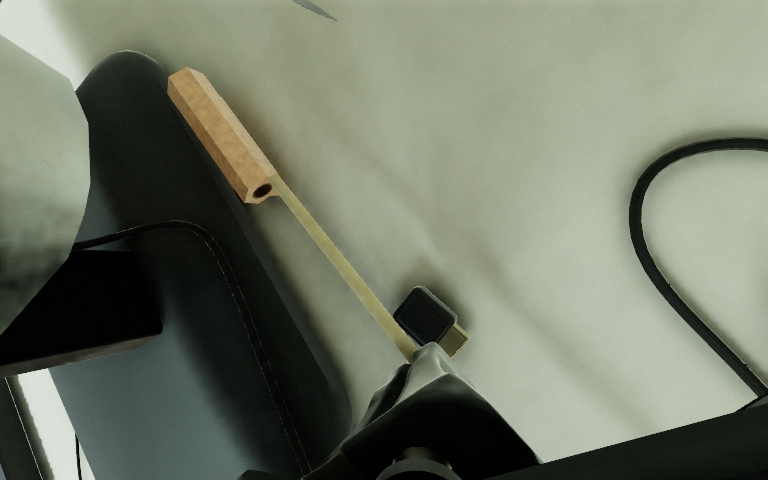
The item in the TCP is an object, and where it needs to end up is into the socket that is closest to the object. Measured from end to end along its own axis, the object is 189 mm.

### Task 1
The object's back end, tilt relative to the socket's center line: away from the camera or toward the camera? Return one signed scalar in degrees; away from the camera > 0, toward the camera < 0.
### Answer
-6
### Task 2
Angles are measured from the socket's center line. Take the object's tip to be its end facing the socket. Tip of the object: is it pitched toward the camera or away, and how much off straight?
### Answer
Away, 6°
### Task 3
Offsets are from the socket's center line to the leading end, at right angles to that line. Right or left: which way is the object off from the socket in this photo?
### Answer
It's off to the right.
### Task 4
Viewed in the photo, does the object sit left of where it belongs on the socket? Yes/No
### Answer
No
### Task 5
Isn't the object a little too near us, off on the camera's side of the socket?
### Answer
Yes
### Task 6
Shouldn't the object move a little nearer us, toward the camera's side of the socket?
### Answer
No
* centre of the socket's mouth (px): [262, 190]
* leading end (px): [273, 178]
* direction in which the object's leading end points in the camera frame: [-0.62, -0.73, 0.31]
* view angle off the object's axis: 57 degrees
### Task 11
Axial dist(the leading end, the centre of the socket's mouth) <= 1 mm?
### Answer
yes
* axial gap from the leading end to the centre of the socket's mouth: 0.7 mm
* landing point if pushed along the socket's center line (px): [272, 176]
